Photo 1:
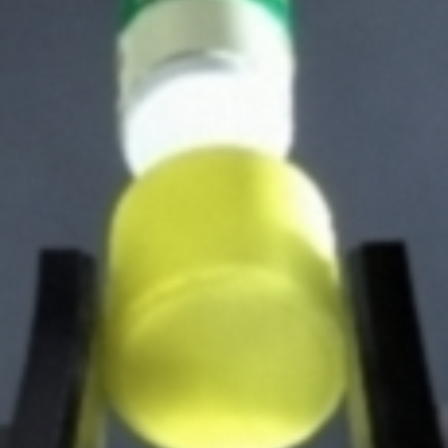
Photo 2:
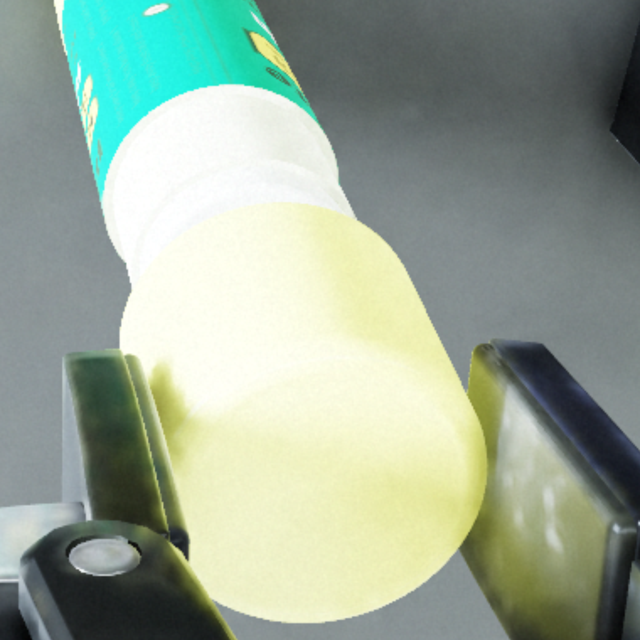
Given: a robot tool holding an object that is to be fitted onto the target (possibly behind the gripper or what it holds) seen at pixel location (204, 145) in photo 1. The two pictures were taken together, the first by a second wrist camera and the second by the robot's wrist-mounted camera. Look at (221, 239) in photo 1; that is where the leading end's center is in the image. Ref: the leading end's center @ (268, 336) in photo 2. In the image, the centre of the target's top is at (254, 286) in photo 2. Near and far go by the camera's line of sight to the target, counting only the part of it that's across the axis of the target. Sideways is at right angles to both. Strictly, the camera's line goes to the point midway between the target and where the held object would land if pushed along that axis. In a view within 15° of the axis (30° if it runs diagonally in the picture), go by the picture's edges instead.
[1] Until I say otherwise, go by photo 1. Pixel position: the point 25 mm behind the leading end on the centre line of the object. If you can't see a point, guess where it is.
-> (225, 352)

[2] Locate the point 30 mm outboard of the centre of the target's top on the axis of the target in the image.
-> (204, 261)

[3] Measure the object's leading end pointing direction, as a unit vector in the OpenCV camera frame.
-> [0.00, -0.51, 0.86]

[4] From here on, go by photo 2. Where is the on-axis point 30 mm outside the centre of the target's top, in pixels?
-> (305, 422)

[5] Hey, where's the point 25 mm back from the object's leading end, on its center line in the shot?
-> (313, 470)

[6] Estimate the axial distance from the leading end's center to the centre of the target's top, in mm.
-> 19.3 mm

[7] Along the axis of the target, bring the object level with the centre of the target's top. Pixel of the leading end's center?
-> (238, 255)

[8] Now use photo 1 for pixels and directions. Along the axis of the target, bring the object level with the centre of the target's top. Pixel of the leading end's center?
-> (219, 167)

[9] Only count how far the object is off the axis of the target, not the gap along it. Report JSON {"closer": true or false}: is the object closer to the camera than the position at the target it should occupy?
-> {"closer": false}

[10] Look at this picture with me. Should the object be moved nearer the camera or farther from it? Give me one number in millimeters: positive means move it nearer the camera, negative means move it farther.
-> +3.9 mm

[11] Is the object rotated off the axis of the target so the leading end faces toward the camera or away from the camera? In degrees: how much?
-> away, 1 degree

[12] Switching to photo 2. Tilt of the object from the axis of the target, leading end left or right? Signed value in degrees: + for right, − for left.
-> +1
